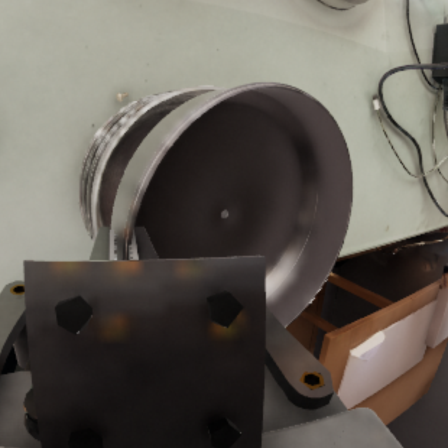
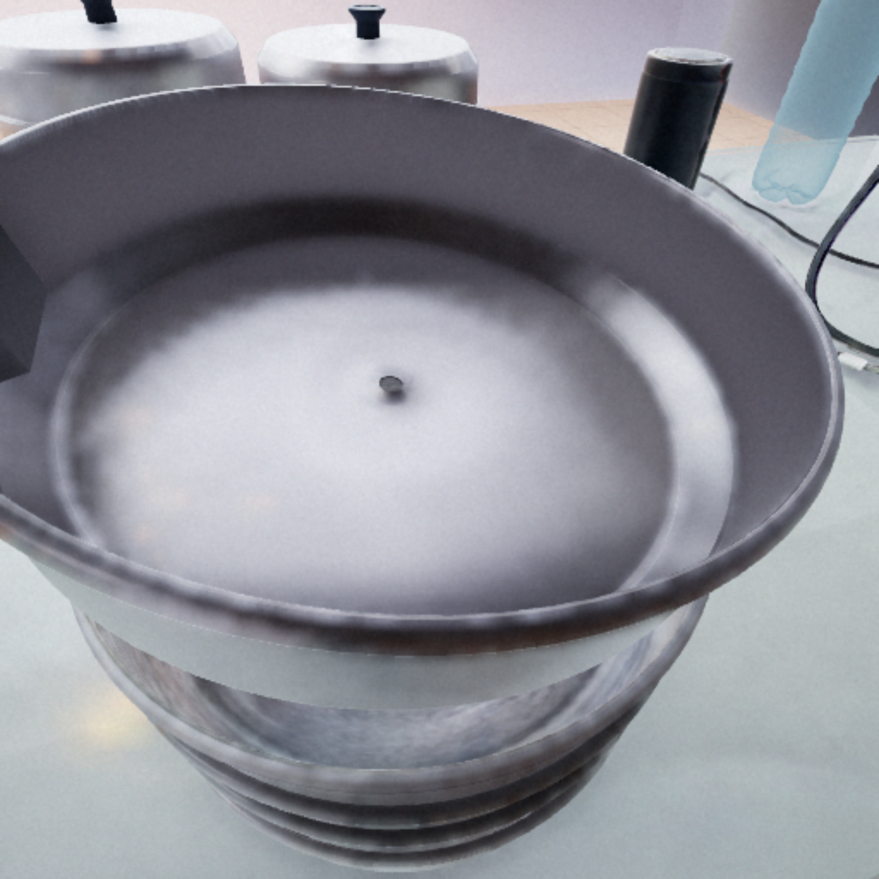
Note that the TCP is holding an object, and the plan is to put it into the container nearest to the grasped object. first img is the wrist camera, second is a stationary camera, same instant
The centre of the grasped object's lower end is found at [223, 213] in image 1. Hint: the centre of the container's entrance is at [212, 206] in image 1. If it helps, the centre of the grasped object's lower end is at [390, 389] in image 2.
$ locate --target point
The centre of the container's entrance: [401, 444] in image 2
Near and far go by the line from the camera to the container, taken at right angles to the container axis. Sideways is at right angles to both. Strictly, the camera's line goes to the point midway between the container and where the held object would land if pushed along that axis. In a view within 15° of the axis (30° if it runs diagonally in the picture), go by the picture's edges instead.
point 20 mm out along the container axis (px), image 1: [227, 213]
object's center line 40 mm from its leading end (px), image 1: [267, 235]
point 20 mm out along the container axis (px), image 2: [399, 382]
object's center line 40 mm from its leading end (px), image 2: [407, 227]
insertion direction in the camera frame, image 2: [-0.02, 0.72, 0.69]
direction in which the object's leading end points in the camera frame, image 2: [-0.14, 0.68, 0.72]
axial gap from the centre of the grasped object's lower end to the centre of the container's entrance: 18.4 mm
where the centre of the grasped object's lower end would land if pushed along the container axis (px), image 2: [392, 445]
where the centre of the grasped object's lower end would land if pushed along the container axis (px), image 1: [209, 207]
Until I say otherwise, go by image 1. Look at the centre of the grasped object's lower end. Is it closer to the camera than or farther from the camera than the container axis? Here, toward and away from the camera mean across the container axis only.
closer
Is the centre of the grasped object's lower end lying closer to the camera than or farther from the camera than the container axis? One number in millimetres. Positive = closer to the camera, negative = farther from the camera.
2.0
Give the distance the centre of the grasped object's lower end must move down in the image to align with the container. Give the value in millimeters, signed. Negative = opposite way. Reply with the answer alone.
-0.9
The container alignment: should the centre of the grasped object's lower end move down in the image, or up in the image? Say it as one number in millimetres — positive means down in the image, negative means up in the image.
-0.9
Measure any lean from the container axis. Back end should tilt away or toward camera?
toward
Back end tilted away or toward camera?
away
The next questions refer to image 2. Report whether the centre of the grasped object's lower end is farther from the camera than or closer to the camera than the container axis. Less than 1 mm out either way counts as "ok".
ok
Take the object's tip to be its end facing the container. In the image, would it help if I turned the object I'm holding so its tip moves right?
Yes
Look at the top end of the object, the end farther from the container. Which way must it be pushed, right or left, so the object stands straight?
Left
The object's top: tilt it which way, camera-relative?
Away from the camera.
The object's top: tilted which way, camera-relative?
Toward the camera.
